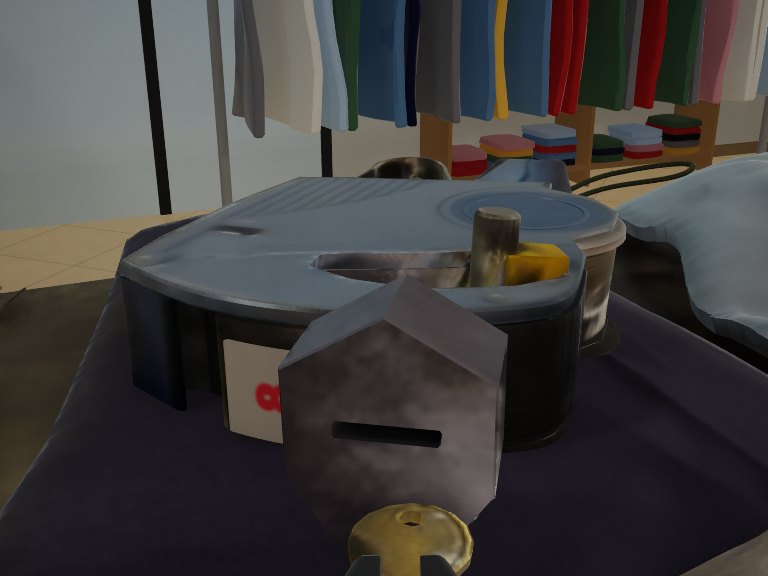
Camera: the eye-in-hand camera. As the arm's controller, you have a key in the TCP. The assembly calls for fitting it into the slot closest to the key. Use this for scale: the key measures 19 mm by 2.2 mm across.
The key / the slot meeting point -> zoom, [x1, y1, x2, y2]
[280, 266, 590, 576]
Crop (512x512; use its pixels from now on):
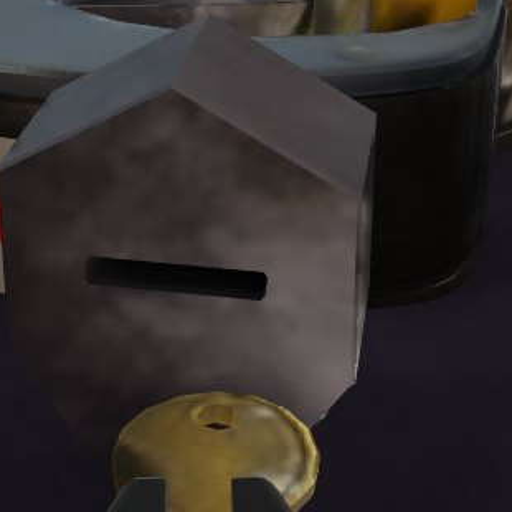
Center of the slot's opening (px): (174, 278)
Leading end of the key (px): (214, 398)
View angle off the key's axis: 36 degrees
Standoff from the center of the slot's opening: 17 mm
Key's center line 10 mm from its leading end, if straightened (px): (194, 463)
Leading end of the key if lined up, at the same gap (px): (138, 369)
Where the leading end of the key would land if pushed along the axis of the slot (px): (242, 303)

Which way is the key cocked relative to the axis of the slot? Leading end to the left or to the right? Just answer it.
Left

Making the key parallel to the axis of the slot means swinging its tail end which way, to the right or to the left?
Left

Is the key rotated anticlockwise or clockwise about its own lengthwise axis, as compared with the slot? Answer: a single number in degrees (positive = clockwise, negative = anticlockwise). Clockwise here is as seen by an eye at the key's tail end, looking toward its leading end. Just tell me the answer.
-1

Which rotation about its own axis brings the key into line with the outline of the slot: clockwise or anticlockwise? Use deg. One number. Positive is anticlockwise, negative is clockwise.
-1

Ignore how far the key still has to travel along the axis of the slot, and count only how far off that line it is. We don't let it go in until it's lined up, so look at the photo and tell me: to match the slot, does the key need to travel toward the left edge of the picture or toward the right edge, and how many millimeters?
Toward the left edge, 8 mm

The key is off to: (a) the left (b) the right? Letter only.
b
